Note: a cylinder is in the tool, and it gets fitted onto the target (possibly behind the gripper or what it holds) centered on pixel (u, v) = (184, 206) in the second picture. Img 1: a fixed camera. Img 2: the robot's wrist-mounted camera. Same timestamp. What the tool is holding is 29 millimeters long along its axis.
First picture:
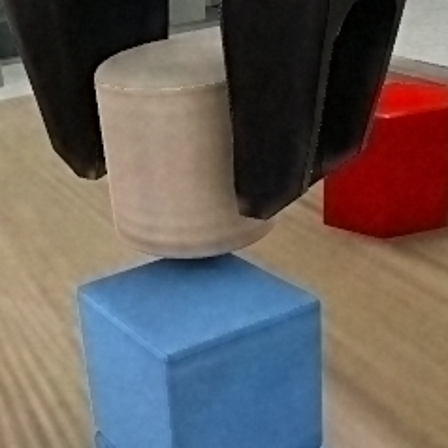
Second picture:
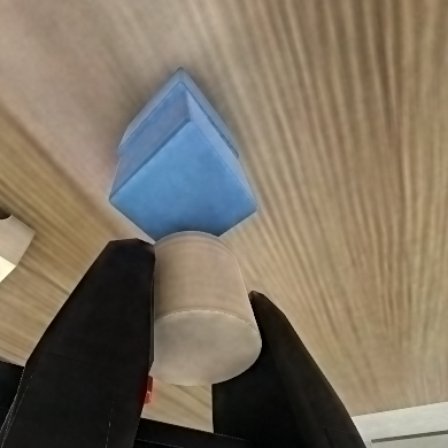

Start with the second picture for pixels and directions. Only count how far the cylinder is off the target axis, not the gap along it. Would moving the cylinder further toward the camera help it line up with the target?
Yes

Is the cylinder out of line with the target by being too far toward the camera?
No

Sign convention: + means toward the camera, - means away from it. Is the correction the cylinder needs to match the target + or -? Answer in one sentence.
The correction is +.

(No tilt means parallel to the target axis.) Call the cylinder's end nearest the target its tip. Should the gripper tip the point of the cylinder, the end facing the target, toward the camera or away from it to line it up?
Toward the camera
